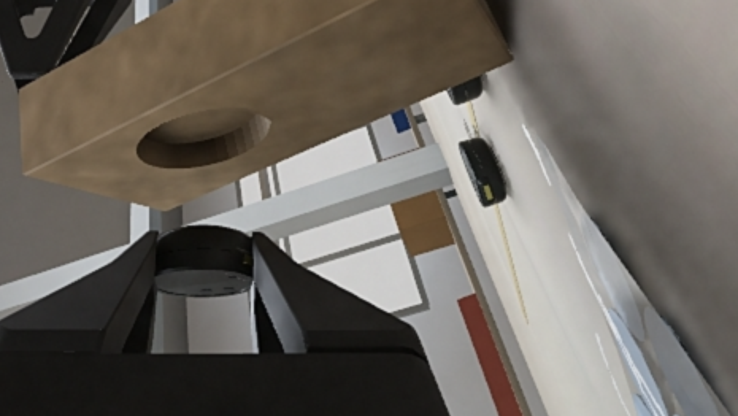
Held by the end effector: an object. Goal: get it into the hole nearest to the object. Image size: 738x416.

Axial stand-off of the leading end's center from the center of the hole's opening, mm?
18.1 mm

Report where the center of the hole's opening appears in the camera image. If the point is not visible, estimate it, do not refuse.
[204, 140]

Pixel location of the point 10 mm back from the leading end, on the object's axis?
[202, 273]

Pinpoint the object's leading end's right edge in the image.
[251, 234]

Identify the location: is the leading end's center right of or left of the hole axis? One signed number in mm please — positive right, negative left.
-5.0

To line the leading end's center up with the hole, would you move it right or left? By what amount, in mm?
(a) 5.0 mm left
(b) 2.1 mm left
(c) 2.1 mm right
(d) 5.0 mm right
d

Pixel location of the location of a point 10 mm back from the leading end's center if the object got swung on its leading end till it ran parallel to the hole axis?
[210, 273]

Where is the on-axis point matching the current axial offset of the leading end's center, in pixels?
[218, 207]

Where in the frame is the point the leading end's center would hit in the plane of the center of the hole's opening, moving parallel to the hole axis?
[191, 172]

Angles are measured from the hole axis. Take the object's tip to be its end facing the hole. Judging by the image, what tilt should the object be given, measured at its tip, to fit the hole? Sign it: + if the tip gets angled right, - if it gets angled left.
-11°

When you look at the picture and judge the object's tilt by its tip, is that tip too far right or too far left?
The tip is too far right.

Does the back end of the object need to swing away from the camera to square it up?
Yes

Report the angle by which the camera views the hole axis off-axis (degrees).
67°

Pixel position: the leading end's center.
[203, 235]

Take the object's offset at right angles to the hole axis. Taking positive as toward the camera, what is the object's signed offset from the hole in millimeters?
-20.2 mm

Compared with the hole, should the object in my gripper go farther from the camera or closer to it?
It should go closer to the camera.
